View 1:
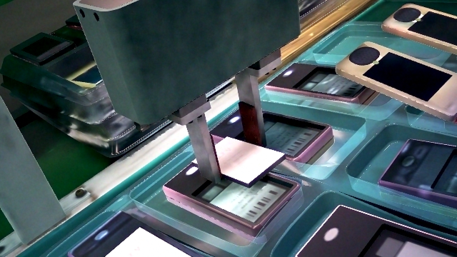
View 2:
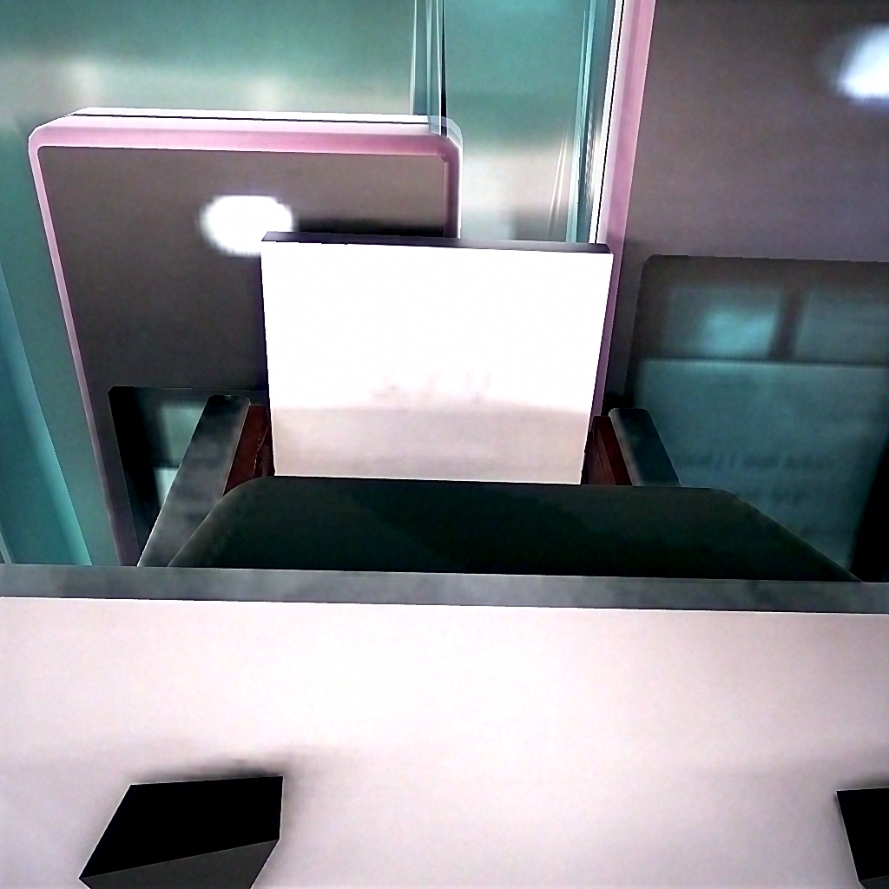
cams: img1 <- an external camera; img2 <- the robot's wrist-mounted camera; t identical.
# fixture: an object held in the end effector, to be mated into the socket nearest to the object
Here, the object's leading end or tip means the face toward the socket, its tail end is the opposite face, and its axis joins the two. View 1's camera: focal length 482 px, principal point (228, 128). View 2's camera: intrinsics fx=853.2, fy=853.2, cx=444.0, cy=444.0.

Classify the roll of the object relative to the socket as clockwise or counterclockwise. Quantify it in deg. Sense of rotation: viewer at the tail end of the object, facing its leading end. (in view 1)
1° clockwise

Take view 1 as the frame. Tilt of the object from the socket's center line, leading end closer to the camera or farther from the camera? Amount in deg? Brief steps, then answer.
If it were straight, the object would be seen about 56° from end-on
It's seen about 59° from end-on
Its tail end leans 59 - 56 = 3° farther from the camera, so its leading end points closer to the camera
Final answer: 3° closer

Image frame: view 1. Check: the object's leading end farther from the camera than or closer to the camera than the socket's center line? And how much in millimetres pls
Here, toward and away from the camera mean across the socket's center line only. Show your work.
View 1: leading end at (238, 162), socket at (240, 189)
View 2: leading end at (428, 471), socket at (282, 585)
Let g be the gap along the axis, d the offset away from view 1's camera, and s the offset to the right in view 1
s ≈ 5.2 mm
In view 1 it looks 21.0 mm out along the axis: 0.8 g + 0.6 d - 0.01 s = 21.0
In view 2 it looks -20.4 mm out along the axis: 0.66 g - 0.72 d + 0.23 s = -20.4
Solving: g = 2.3 mm, d = 32.1 mm
Final answer: 32.1 mm farther

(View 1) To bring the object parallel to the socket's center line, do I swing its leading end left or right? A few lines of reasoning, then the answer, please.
Leading end at (238, 162)
10 mm back along its center line: (234, 152)
If it were straight, that would be at (234, 152)
The difference has a component of 0.4 px right
At about 1.27 px/mm, that's 0.4 / 1.27 = 0.3 mm
Its tail end leans asin(0.3 / 10) = 2° that way, so its leading end points left
Final answer: Right

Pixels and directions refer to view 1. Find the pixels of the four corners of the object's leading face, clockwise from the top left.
(193, 166), (228, 140), (286, 158), (249, 188)

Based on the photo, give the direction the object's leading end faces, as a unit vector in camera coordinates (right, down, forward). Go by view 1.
[0.26, 0.85, 0.45]

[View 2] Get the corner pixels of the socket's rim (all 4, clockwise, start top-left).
(104, 382), (424, 393), (420, 742), (174, 733)

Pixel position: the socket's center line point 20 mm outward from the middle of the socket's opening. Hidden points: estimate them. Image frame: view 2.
(254, 679)

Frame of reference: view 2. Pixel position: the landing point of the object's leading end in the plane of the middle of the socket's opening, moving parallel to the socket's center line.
(428, 463)

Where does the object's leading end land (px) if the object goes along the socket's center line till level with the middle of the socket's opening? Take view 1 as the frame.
(238, 164)

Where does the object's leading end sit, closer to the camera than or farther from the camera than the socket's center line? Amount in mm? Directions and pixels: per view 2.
27.4 mm closer
